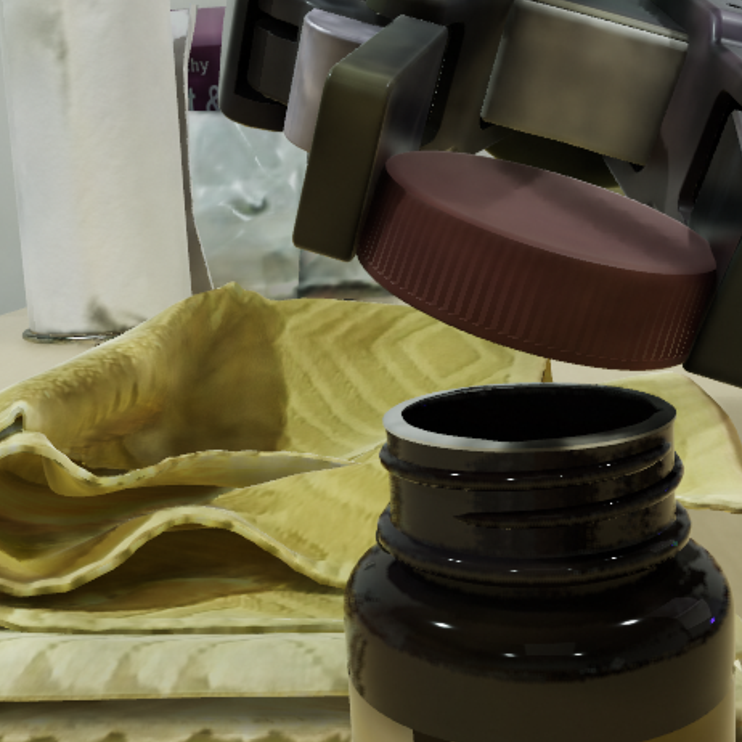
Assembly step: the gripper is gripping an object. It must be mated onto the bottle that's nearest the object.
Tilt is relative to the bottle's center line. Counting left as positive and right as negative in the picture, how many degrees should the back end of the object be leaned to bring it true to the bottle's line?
19°
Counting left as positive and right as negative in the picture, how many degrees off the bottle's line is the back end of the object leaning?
-19°
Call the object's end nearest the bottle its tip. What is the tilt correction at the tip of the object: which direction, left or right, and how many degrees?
Right, 19°
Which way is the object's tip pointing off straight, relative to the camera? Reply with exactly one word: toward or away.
away
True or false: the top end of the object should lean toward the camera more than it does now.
False
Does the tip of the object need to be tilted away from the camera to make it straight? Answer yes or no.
no
